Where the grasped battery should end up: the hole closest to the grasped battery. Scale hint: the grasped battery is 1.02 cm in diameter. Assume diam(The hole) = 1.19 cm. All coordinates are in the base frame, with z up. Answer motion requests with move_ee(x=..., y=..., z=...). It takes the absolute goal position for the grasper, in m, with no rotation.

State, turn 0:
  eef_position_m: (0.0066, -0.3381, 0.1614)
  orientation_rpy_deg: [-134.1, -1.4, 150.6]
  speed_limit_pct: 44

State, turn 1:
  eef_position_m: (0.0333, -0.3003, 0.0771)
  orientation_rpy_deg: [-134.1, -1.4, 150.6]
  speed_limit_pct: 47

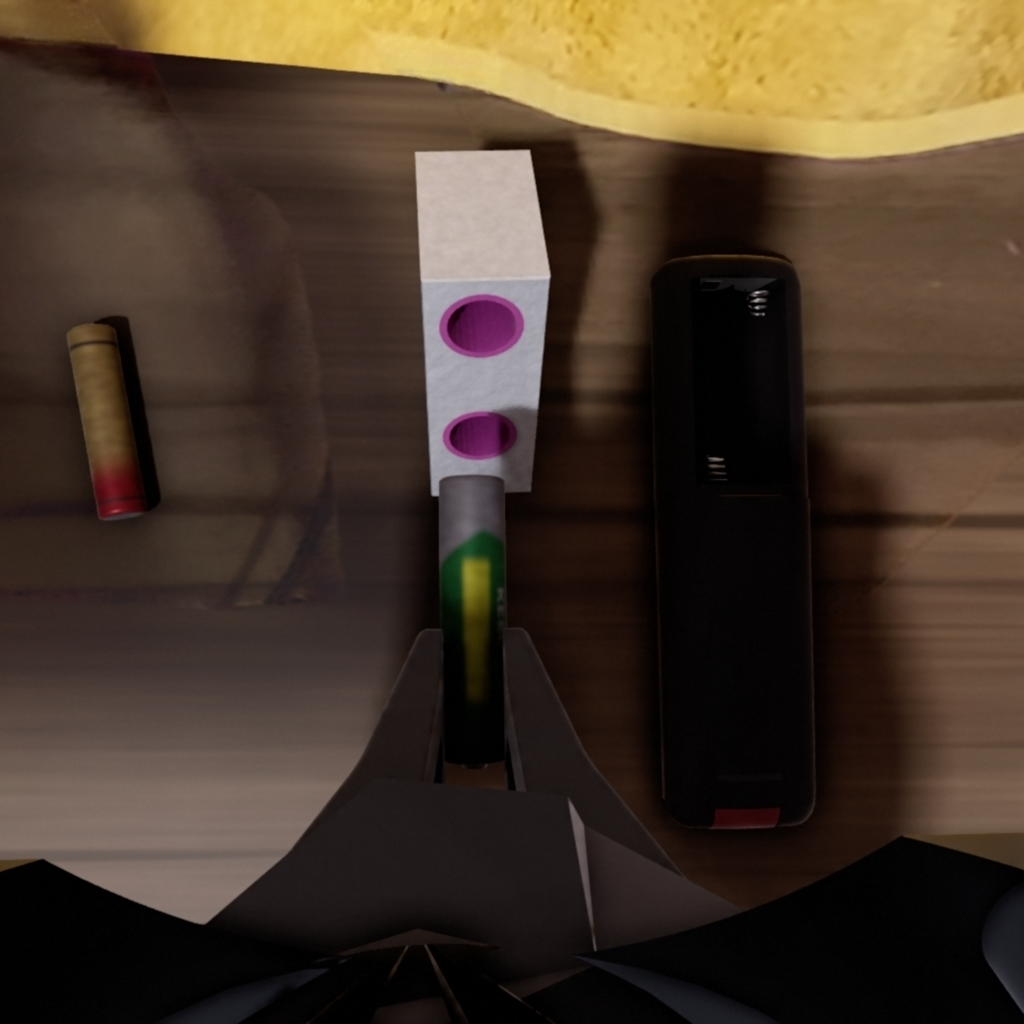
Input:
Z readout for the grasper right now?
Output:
0.0771

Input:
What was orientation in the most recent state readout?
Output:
[-134.1, -1.4, 150.6]

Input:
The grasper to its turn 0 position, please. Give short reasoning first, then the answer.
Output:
Now at (0.0333, -0.3003, 0.0771)
Move by (-0.0267, -0.0378, 0.0843)
x: 0.0333 - 0.0267 = 0.0066
y: -0.3003 - 0.0378 = -0.3381
z: 0.0771 + 0.0843 = 0.1614
Final answer: move_ee(x=0.0066, y=-0.3381, z=0.1614)
